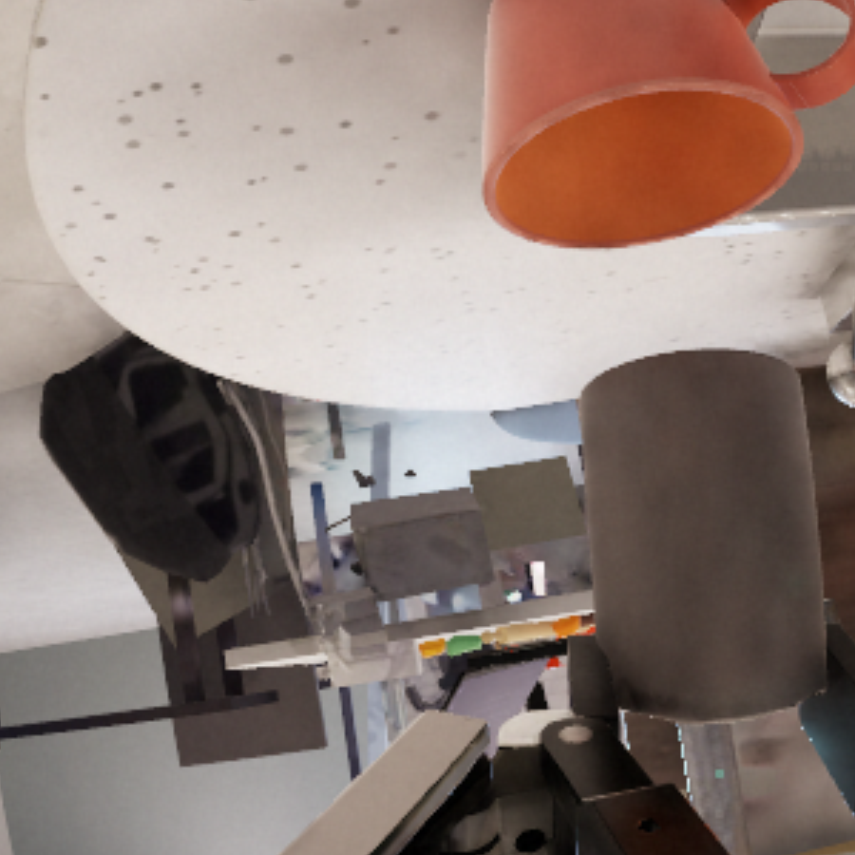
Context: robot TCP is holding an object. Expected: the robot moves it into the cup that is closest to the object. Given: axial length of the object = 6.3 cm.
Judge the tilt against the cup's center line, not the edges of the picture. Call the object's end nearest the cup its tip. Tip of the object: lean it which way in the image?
Left
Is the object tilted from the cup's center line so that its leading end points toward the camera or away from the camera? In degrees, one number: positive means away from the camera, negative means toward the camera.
4.8
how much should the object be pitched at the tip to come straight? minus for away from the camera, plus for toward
+4.8°
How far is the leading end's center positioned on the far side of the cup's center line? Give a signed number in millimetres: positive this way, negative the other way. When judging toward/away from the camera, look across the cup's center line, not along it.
24.6
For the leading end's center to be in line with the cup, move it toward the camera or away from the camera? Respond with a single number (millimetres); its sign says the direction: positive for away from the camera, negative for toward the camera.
-24.6
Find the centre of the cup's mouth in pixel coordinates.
(646, 178)
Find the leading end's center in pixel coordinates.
(689, 389)
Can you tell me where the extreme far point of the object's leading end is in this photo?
(695, 421)
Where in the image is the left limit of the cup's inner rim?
(500, 213)
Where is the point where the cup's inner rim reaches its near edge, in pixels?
(625, 97)
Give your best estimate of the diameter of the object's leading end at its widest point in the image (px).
222 px
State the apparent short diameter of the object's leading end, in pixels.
74 px
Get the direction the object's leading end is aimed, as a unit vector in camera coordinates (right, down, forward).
[-0.05, -0.99, 0.14]
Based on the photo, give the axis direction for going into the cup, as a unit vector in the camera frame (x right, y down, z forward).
[-0.16, -0.98, 0.08]
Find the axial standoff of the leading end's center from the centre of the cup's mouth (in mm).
33.7 mm
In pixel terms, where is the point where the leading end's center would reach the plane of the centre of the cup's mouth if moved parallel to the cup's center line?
(654, 235)
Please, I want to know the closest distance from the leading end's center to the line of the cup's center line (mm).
24.6 mm
